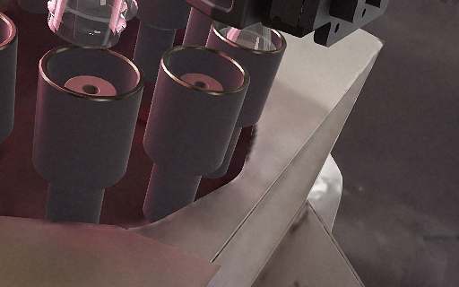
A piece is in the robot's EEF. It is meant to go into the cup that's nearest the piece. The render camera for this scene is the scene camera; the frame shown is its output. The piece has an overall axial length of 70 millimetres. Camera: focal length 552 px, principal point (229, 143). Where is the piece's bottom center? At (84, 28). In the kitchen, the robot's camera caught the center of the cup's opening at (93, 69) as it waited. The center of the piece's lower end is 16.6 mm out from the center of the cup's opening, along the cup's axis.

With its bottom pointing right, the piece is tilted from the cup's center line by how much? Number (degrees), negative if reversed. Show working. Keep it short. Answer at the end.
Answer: Bottom at (84, 28)
10 mm back along its center line: (90, 3)
If it were straight, that would be at (87, 2)
The difference has a component of 3.0 px right
At about 3.02 px/mm, that's 3.0 / 3.02 = 1.0 mm
Its top leans asin(1.0 / 10) = 6° that way, so its bottom points left
Final answer: -6
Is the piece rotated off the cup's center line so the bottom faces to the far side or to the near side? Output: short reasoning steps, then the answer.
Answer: If it were straight, the piece would be seen about 63° from end-on
It's seen about 61° from end-on
Its top leans 63 - 61 = 2° to the near side, so its bottom points to the far side
Final answer: far side
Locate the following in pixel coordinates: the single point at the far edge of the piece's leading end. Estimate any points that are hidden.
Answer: (87, 12)
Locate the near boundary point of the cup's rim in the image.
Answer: (90, 94)
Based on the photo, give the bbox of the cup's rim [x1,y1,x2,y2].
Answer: [46, 46, 138, 95]
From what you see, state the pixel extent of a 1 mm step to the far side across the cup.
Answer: 1.4
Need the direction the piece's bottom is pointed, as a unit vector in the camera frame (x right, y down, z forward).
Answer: [-0.36, 0.74, 0.57]
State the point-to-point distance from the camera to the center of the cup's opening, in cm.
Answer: 21.6 cm
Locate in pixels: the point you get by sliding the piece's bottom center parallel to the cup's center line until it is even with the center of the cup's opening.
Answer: (79, 68)
